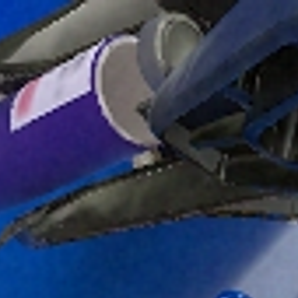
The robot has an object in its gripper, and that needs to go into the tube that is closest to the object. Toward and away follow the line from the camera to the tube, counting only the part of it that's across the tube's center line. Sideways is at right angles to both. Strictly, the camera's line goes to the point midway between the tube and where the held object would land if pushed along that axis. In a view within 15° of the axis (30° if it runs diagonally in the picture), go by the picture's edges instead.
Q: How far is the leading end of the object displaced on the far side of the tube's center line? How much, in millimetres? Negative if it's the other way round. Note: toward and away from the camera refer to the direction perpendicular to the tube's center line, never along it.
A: -0.7

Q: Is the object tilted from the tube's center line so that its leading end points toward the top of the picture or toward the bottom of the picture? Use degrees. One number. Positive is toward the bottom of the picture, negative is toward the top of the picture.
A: -5

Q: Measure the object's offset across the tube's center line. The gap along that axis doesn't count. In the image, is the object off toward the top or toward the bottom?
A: Top

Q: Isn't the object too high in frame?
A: Yes

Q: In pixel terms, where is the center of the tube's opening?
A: (138, 91)

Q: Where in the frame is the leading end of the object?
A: (164, 60)

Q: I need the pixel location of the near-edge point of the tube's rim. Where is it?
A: (106, 109)

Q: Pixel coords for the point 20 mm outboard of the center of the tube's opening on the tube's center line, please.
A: (255, 29)

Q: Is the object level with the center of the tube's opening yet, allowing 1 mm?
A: no

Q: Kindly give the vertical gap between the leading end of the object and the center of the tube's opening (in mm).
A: 6.7

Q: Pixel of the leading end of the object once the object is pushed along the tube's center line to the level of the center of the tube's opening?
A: (127, 80)

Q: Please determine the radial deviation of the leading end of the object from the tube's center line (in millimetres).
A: 1.7
